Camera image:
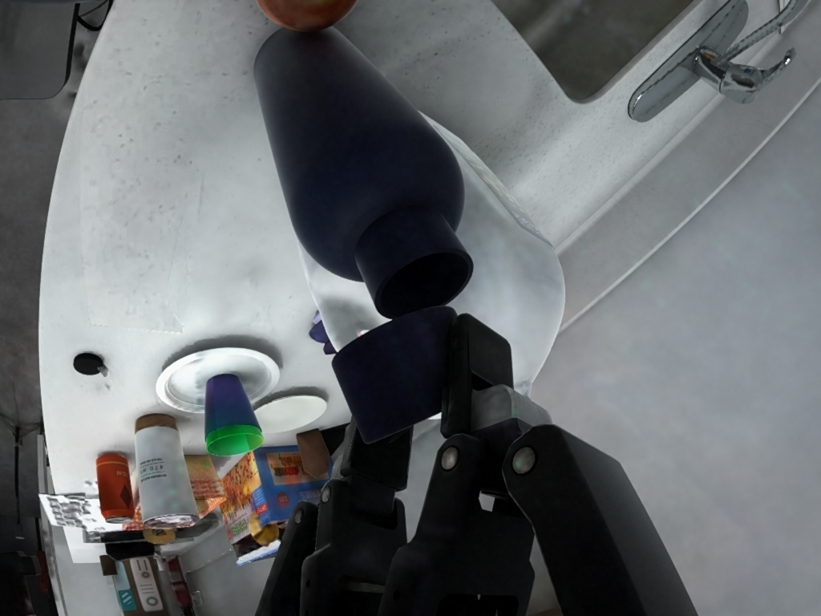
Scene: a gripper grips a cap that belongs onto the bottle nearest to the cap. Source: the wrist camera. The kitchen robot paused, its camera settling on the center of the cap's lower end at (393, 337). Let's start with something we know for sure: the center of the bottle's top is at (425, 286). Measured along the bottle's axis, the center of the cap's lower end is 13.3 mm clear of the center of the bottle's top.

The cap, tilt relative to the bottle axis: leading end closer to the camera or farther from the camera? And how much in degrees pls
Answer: Closer, 15°
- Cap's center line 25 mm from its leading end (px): (426, 410)
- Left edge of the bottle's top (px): (376, 311)
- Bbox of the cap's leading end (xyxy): [330, 304, 454, 366]
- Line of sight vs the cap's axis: 77°
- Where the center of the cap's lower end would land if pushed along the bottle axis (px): (378, 305)
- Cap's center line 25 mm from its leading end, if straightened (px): (424, 407)
